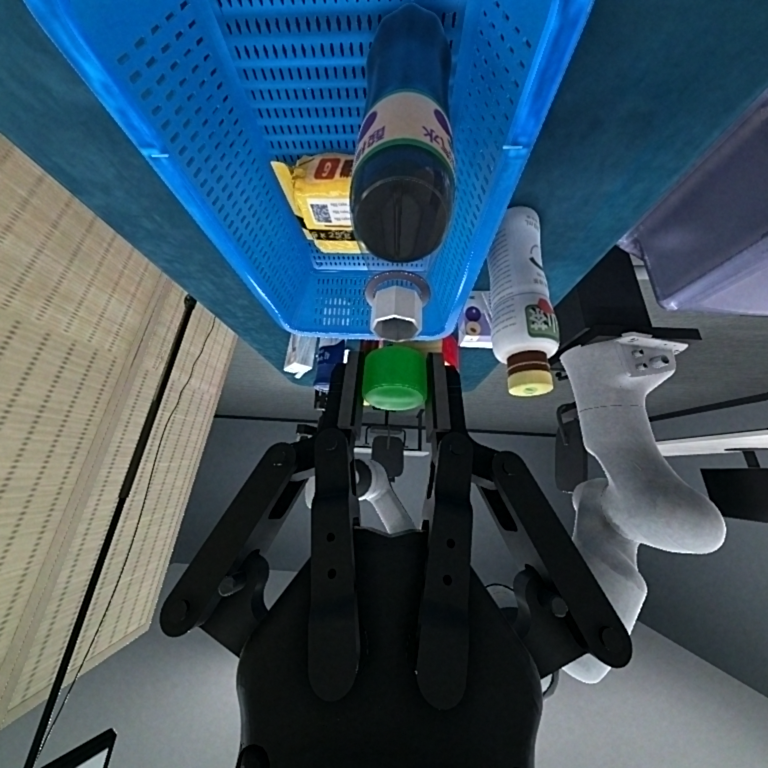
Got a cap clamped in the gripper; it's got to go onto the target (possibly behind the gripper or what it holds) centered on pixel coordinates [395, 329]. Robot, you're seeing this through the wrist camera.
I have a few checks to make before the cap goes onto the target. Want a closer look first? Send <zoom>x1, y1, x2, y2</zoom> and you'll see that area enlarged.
<zoom>320, 300, 470, 450</zoom>
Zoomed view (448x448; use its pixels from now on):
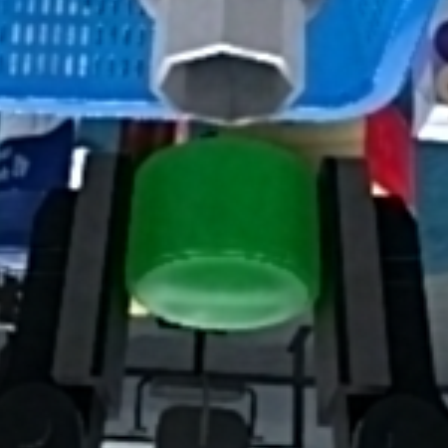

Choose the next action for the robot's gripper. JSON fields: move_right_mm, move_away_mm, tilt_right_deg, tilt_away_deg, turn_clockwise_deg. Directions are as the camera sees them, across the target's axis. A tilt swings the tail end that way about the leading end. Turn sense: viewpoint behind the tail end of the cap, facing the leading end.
{"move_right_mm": -0.7, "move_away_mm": -7.6, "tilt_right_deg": -1, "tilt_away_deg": 9, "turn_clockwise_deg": 0}

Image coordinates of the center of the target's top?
(225, 89)

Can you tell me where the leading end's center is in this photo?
(225, 192)

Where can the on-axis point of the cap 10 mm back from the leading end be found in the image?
(223, 244)

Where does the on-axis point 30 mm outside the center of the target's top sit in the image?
(217, 263)

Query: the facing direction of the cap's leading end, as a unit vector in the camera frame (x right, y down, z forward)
[0.05, -0.88, 0.47]

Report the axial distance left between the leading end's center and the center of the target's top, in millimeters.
15.0

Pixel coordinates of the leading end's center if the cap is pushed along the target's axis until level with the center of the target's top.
(228, 112)

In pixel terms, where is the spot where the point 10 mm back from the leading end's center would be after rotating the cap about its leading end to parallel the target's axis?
(222, 248)

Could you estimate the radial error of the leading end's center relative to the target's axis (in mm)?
7.6
